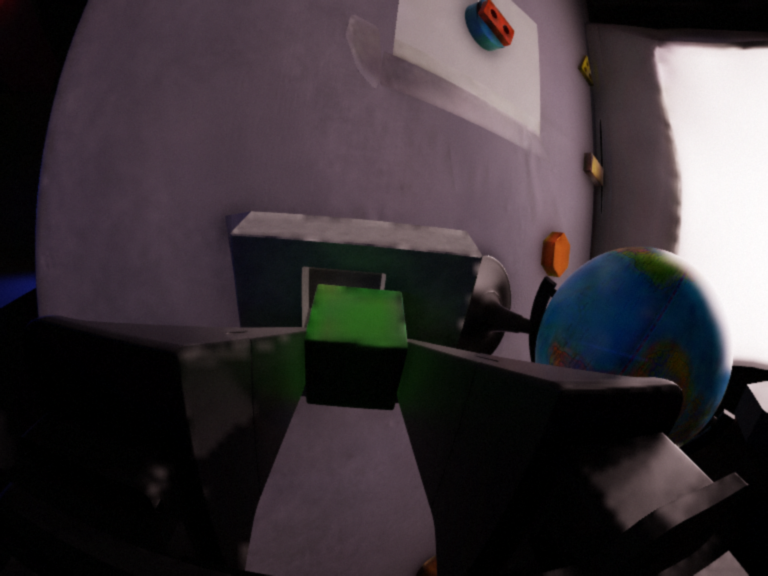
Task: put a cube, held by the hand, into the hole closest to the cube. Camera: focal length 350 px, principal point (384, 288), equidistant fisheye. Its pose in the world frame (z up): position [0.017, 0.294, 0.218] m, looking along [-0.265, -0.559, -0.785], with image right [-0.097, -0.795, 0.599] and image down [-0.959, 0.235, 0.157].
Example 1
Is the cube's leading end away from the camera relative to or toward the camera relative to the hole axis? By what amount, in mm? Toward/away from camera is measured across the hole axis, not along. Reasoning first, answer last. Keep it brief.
Leading end at (356, 320), hole at (341, 305)
Gap along the axis ≈ 4.6 mm
Pushed straight in, it lands at (356, 312)
Its miss has a component of 5.6 px away from the camera
Scale that way ≈ 2.38 px/mm
Offset = 5.6 / 2.38 = 2.4 mm
Answer: away, 2.4 mm
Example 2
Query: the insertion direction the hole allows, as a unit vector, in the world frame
[0.26, -0.58, -0.77]
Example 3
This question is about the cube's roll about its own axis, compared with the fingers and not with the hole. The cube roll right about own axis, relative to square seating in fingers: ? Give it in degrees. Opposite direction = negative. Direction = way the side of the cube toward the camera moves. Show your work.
Across its leading end, its midline runs from (316, 316) to (396, 323)
Square in the fingers, that would run from (316, 315) to (395, 324)
So it's rolled about 2° left
Answer: -2
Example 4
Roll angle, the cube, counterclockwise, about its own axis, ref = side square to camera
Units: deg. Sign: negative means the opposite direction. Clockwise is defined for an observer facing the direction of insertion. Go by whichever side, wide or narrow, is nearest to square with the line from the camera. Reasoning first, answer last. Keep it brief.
Across its leading end, its midline runs from (316, 316) to (396, 323)
Square to the camera, that would run from (316, 317) to (396, 322)
So it's rolled about 1° clockwise
Answer: -1
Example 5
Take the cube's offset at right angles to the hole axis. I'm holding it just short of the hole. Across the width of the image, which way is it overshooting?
To the right.
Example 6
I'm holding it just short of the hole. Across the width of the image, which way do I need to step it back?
To the left.
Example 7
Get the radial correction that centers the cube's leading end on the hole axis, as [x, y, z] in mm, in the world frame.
[3.4, 4.5, -2.2]
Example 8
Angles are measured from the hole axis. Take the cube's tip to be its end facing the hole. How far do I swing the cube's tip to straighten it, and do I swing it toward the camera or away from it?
2°, away from the camera
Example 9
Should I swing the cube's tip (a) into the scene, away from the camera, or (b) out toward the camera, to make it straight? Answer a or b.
a
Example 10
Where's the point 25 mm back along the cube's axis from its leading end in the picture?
(353, 374)
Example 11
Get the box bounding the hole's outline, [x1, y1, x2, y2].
[301, 266, 386, 339]
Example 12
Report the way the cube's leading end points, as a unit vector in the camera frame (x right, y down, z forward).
[-0.02, -0.54, 0.84]
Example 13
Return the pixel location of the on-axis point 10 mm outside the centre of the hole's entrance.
(339, 322)
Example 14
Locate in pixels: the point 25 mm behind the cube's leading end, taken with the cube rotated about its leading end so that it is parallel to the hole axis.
(353, 372)
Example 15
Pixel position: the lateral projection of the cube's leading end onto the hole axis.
(340, 313)
